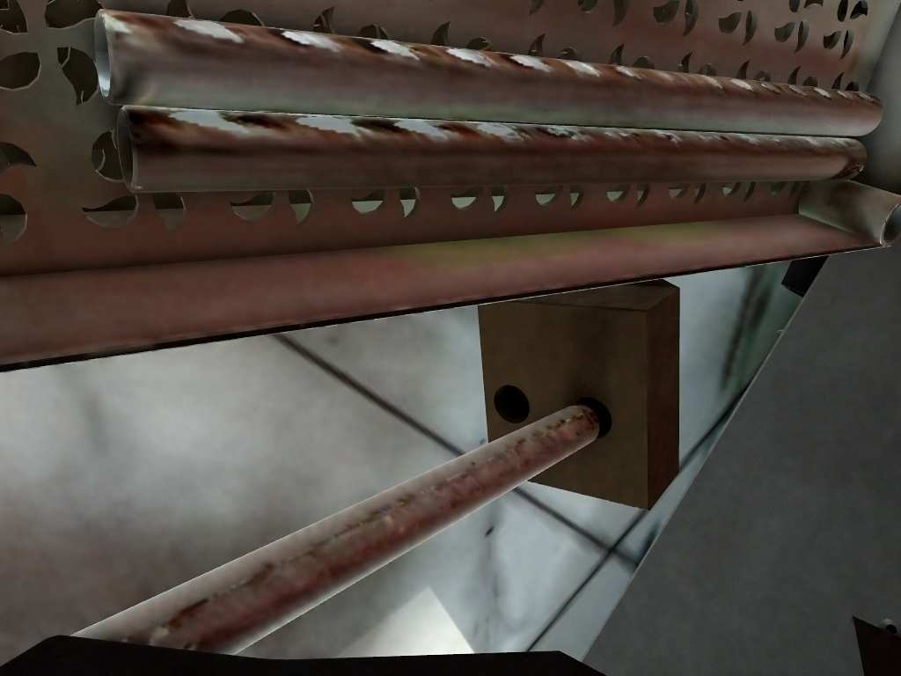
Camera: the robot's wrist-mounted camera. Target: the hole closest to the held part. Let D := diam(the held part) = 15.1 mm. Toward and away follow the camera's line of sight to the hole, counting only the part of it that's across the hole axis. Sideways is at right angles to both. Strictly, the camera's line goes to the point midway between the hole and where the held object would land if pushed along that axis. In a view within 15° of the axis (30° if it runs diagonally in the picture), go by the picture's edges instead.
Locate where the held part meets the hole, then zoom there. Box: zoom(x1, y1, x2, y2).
zoom(510, 380, 650, 520)
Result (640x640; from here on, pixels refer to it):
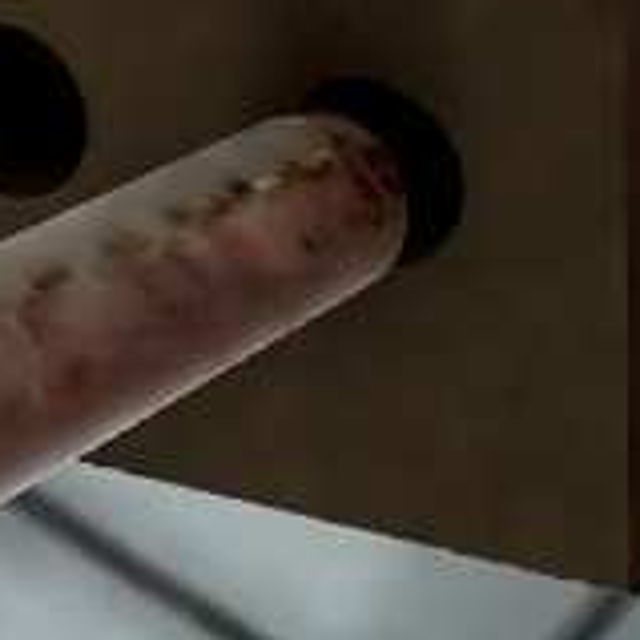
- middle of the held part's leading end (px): (321, 200)
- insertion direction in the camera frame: [0.58, -0.28, 0.77]

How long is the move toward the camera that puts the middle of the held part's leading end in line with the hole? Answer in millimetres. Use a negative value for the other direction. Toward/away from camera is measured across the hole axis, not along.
3.3

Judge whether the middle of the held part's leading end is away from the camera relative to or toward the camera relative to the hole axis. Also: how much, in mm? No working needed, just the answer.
away, 3.3 mm
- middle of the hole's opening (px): (367, 173)
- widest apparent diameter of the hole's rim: 207 px
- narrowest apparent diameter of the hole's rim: 168 px
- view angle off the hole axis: 34°
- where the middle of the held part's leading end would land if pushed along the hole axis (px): (335, 188)

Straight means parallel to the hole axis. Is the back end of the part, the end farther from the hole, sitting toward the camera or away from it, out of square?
Toward the camera

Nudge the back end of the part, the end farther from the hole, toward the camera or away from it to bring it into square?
Away from it
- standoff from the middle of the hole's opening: 2.6 mm
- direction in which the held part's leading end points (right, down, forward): [0.56, -0.12, 0.82]
